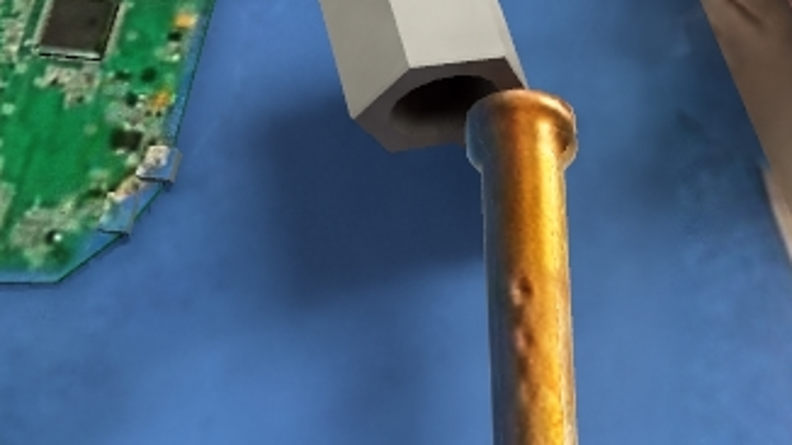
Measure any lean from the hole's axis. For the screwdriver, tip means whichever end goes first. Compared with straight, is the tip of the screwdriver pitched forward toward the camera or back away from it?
The tip is pitched back away from the camera.
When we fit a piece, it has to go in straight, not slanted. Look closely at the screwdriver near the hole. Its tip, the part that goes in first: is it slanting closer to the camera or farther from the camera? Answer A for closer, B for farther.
B
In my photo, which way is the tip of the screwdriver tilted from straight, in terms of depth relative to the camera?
Away from the camera
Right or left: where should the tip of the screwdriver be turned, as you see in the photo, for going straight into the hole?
left
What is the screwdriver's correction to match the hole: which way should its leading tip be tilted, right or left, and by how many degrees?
Left, 14 degrees
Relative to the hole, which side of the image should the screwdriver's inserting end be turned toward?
Left
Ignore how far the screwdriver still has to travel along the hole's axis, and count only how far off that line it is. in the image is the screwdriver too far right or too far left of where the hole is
too far right
